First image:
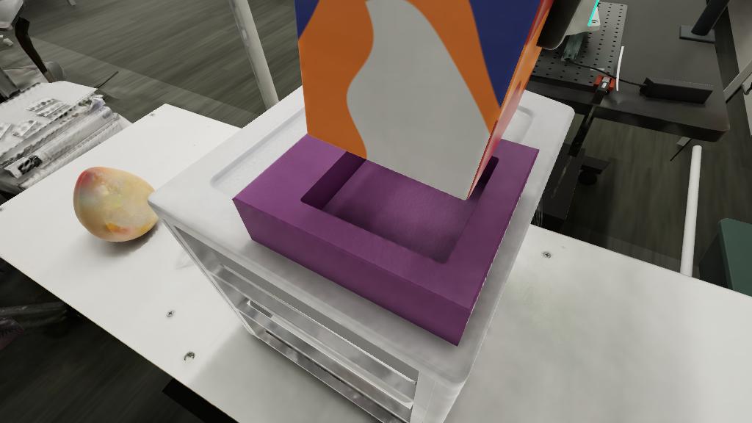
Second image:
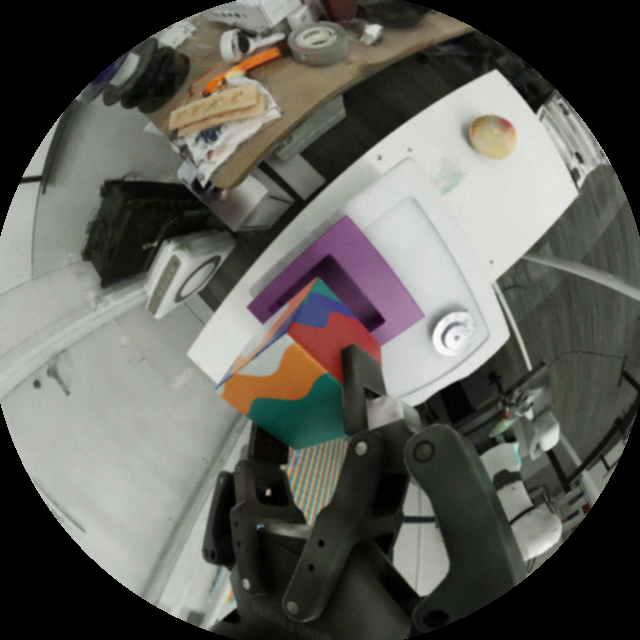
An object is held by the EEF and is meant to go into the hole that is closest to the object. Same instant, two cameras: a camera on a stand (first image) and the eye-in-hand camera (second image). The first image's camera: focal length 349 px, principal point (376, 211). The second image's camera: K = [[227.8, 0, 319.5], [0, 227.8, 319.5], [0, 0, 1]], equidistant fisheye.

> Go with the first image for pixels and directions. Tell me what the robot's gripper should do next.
Tilt the object's tail end 5° to the left, pivoting on its leading end. Shift the object 4 mm to the left. Then push it straight in.

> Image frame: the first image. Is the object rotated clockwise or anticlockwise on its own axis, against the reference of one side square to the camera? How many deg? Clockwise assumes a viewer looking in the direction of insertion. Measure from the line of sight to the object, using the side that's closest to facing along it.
clockwise, 19°
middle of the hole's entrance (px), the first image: (403, 178)
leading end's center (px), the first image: (418, 123)
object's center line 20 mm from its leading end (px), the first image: (427, 69)
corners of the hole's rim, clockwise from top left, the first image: (376, 120), (500, 158), (444, 264), (298, 200)
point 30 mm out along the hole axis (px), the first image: (406, 116)
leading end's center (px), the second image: (316, 337)
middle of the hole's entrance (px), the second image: (325, 314)
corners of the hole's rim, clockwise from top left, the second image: (267, 308), (329, 252), (386, 321), (321, 364)
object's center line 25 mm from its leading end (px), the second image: (307, 363)
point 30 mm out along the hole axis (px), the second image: (318, 334)
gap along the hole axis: 27 mm
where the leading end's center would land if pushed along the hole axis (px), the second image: (322, 319)
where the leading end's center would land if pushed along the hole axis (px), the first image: (414, 179)
